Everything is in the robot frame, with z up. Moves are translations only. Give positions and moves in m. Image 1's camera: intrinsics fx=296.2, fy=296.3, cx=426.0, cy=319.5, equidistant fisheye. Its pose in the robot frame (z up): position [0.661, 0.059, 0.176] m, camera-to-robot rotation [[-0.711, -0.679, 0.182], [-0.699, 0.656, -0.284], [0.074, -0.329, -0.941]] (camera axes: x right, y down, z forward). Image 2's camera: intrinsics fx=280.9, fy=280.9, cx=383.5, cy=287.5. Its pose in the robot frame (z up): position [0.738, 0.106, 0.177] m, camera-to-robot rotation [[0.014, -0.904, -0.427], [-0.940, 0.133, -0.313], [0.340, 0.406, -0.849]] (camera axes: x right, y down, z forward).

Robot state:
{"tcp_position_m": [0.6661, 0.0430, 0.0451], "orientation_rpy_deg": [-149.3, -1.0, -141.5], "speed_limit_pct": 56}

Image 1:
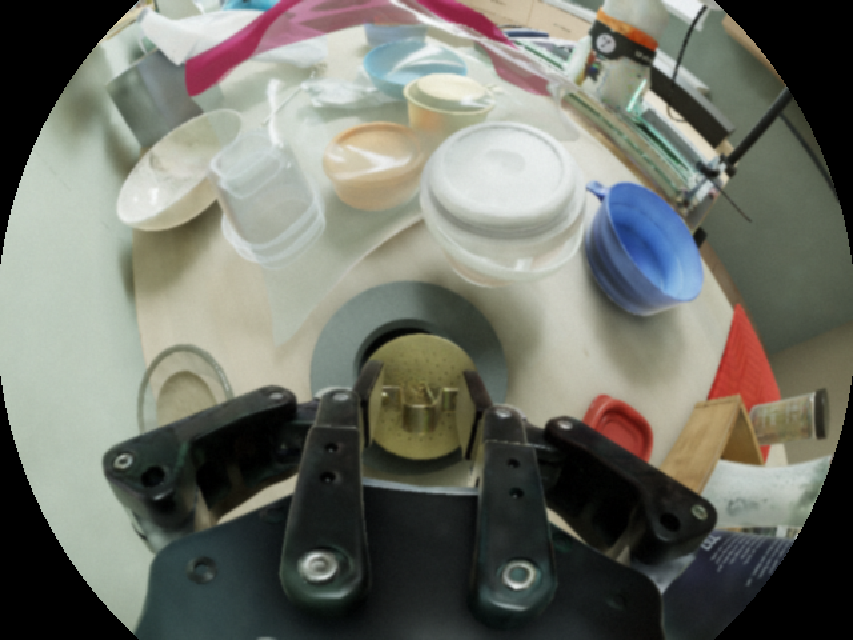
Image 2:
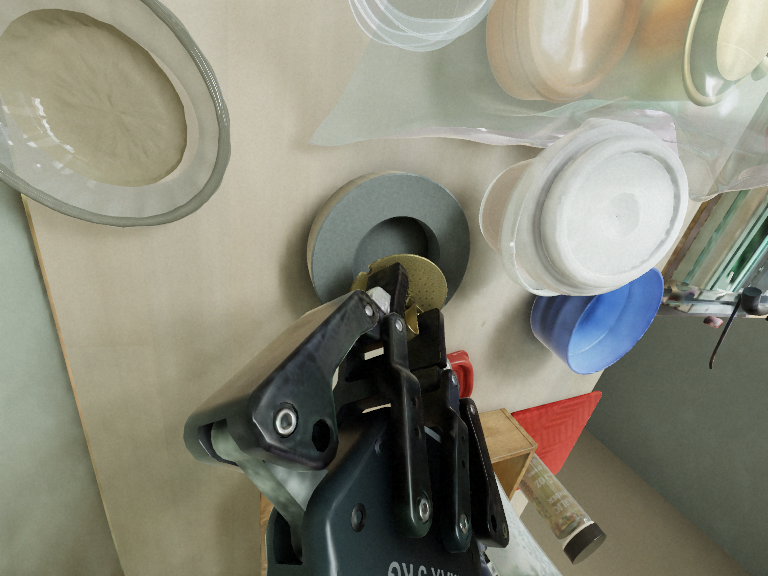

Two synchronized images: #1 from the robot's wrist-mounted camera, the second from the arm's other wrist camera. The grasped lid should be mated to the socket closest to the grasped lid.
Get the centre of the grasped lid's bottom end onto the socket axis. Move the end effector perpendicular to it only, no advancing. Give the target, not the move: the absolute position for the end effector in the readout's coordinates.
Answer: [0.6799, 0.0360, 0.0451]
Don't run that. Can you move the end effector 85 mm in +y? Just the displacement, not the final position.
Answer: [0.0000, 0.0850, 0.0000]
